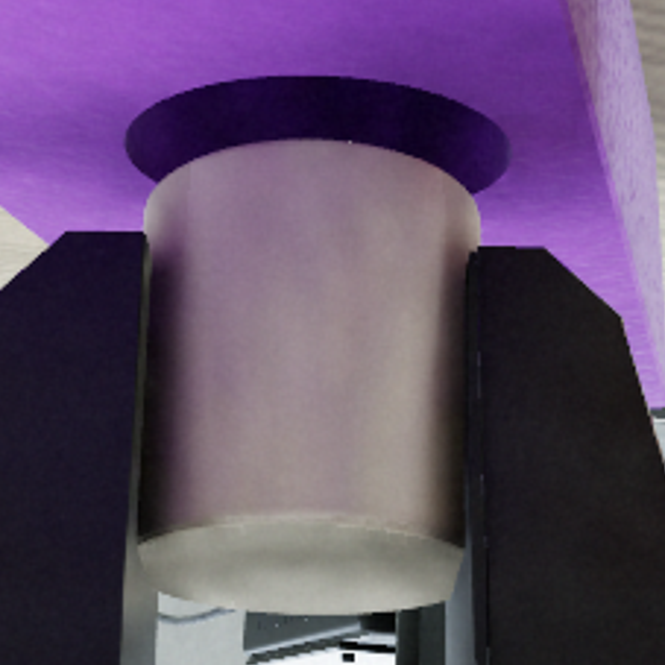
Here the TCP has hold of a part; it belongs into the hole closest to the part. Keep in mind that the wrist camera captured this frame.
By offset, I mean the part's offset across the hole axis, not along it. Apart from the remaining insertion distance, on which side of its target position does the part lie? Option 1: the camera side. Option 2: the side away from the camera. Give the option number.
2
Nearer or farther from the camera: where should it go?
nearer
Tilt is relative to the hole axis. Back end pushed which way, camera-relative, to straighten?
Away from the camera.
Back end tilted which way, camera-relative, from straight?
Toward the camera.
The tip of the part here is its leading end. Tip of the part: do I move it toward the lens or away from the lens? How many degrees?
Toward the lens, 7°
